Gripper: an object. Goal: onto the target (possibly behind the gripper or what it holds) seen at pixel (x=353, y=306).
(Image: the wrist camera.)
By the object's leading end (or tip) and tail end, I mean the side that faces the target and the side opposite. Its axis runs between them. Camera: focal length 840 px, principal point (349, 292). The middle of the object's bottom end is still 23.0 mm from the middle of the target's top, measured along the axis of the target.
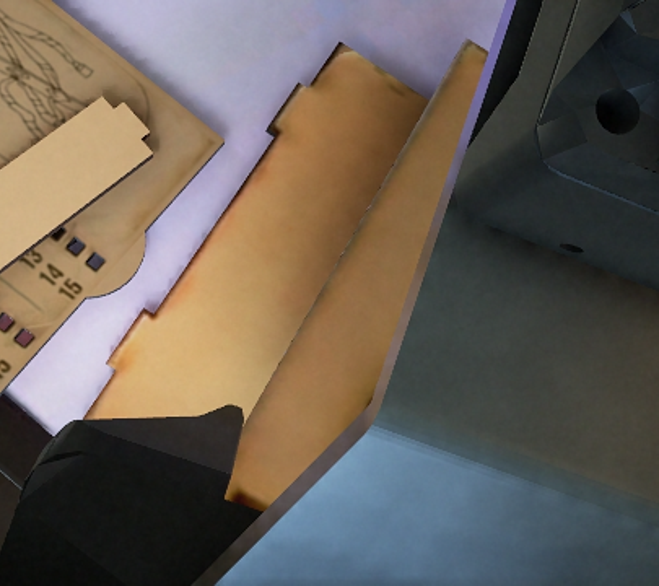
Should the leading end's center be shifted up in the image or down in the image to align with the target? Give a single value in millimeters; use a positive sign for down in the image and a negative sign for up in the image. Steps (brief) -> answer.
Leading end at (386, 279), target at (353, 306)
Gap along the axis ≈ 23.0 mm
Pushed straight on, it lands at (364, 298)
Its miss has a component of 8.8 px up in the image
Scale that way ≈ 3.88 px/mm
Offset = 8.8 / 3.88 = 2.3 mm
Answer: +2.3
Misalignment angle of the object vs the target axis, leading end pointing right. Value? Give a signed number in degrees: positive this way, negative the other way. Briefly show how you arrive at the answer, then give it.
Leading end at (386, 279)
10 mm back along its center line: (399, 265)
If it were straight, that would be at (398, 269)
The difference has a component of 0.9 px right
At about 4.48 px/mm, that's 0.9 / 4.48 = 0.2 mm
Its tail end leans asin(0.2 / 10) = 1° that way, so its leading end points left
Answer: -1
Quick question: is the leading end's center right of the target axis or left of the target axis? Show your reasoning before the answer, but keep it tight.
Leading end at (386, 279), target at (353, 306)
Gap along the axis ≈ 23.0 mm
Pushed straight on, it lands at (364, 298)
Its miss has a component of 10.6 px right
Scale that way ≈ 3.86 px/mm
Offset = 10.6 / 3.86 = 2.7 mm
Answer: right
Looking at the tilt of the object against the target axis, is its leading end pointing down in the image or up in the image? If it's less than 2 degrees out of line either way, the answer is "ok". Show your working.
Leading end at (386, 279)
10 mm back along its center line: (399, 265)
If it were straight, that would be at (398, 269)
The difference has a component of 3.8 px up in the image
At about 4.51 px/mm, that's 3.8 / 4.51 = 0.8 mm
Its tail end leans asin(0.8 / 10) = 5° that way, so its leading end points down in the image
Answer: down
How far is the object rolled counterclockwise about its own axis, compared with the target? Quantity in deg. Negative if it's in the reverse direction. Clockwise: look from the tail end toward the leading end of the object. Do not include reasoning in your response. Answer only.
+1
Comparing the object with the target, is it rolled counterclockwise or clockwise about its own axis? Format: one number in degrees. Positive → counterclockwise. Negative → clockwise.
+1
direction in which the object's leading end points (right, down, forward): [-0.23, 0.28, 0.93]
